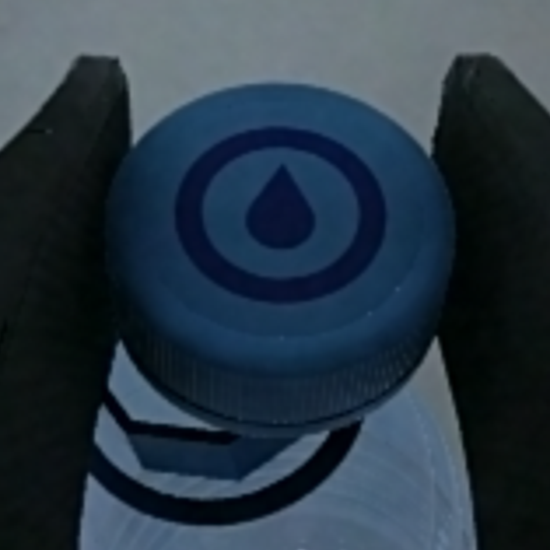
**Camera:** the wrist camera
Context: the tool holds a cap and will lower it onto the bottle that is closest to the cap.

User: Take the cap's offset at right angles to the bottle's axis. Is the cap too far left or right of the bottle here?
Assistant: right
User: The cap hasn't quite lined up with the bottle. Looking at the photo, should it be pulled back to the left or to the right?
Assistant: It should be pulled back to the left.
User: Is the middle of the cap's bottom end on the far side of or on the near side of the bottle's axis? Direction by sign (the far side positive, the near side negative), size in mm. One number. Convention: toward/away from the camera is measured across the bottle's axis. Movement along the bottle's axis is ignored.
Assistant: 0.5
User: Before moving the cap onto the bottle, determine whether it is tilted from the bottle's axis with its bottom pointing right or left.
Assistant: Left
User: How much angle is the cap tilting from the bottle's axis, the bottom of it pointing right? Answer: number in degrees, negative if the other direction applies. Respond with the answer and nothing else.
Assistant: -6
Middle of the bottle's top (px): (196, 327)
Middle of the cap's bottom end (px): (276, 287)
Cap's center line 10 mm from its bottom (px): (279, 231)
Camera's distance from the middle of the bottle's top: 11.4 cm
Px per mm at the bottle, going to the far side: 9.0
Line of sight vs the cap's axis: 30°
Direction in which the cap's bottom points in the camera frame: [-0.04, 0.70, 0.71]
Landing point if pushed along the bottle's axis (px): (278, 304)
